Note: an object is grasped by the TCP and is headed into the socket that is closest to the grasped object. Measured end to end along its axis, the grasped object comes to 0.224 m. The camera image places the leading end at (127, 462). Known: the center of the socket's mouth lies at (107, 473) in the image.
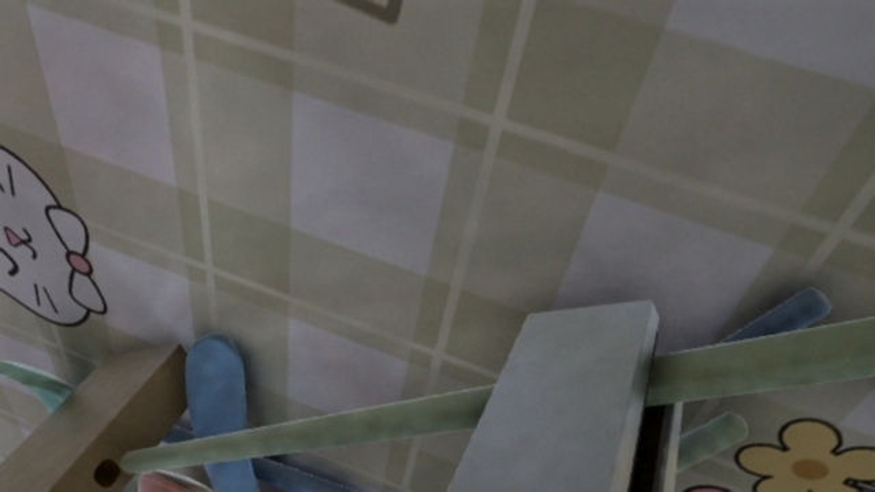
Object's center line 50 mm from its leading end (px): (273, 440)
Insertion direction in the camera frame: [-0.84, 0.20, 0.51]
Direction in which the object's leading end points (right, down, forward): [-0.86, 0.25, 0.44]
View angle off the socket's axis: 30.8°
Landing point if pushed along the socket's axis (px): (115, 463)
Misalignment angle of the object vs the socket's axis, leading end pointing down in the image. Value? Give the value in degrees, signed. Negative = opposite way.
3.7
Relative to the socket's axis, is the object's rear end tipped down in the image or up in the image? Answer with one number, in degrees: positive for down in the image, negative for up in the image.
-3.7
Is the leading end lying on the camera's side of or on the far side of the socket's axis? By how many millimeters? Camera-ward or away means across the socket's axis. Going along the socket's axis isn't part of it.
Far side, 2.0 mm
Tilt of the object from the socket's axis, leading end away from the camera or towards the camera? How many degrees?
Towards, 3.5°
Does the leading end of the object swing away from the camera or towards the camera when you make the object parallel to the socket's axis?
Away
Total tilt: 5.1°
